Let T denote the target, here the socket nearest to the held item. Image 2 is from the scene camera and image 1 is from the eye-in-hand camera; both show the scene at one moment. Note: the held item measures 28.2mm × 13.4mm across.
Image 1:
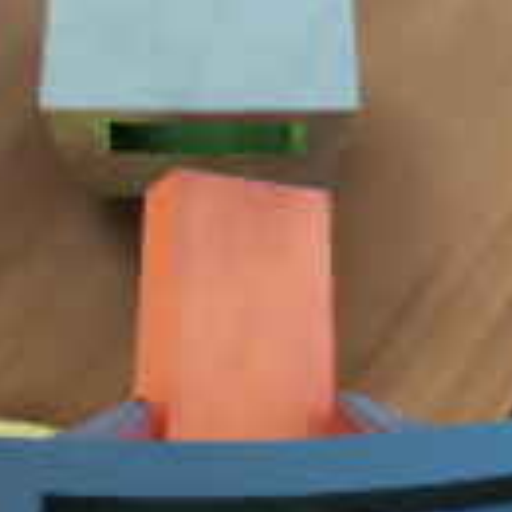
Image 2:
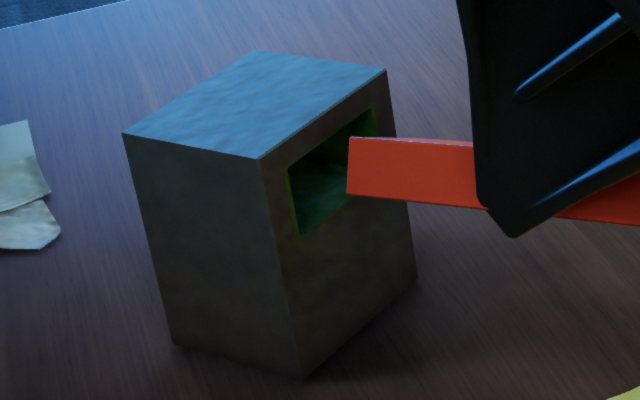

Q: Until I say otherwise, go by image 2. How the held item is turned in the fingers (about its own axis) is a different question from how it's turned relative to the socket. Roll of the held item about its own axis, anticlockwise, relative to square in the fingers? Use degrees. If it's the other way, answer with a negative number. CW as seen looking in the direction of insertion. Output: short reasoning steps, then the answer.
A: Across its leading end, its midline runs from (382, 194) to (385, 137)
Square in the fingers, that would run from (390, 190) to (377, 140)
So it's rolled about 28° clockwise
Final answer: -28
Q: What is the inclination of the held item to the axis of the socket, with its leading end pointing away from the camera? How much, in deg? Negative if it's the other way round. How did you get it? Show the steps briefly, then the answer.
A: Leading end at (384, 165)
50 mm back along its center line: (568, 182)
If it were straight, that would be at (572, 200)
The difference has a component of 6.3 px nearer to the camera
At about 2.15 px/mm, that's 6.3 / 2.15 = 2.9 mm
Its back end leans asin(2.9 / 50) = 3° that way, so its leading end points further from the camera
Final answer: +3
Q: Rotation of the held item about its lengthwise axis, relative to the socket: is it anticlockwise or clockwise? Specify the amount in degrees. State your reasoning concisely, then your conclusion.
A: Across its leading end, its midline runs from (382, 194) to (385, 137)
Matched to the socket, that would run from (390, 191) to (377, 140)
So it's rolled about 26° clockwise
Final answer: clockwise, 26 degrees
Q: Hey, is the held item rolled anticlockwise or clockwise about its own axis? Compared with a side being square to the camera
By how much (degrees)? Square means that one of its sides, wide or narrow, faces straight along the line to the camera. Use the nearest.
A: anticlockwise, 3 degrees
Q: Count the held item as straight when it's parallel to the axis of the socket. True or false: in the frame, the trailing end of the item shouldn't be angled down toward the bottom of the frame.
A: False
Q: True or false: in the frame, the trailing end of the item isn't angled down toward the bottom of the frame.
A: True
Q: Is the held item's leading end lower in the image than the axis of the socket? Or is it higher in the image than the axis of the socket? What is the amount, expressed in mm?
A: higher, 3.5 mm
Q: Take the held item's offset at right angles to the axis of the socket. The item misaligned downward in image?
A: No
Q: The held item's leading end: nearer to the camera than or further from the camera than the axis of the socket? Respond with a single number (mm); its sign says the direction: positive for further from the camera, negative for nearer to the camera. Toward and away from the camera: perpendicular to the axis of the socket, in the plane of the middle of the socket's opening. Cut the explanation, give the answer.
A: +5.4
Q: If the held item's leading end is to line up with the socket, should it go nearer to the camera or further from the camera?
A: nearer
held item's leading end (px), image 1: (237, 191)
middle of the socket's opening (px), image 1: (200, 139)
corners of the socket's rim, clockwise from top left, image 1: (98, 121), (300, 122), (293, 153), (109, 152)
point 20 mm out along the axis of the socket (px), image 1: (198, 251)
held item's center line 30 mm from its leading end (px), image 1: (235, 363)
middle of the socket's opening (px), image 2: (336, 171)
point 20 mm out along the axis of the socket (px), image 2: (405, 185)
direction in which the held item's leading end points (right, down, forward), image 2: [-0.76, -0.09, 0.64]
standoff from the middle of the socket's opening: 9.5 mm
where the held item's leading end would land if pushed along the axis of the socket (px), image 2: (351, 159)
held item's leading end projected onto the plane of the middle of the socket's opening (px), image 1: (237, 139)
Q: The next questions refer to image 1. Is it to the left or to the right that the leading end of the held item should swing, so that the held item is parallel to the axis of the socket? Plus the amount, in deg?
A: left, 1 degree
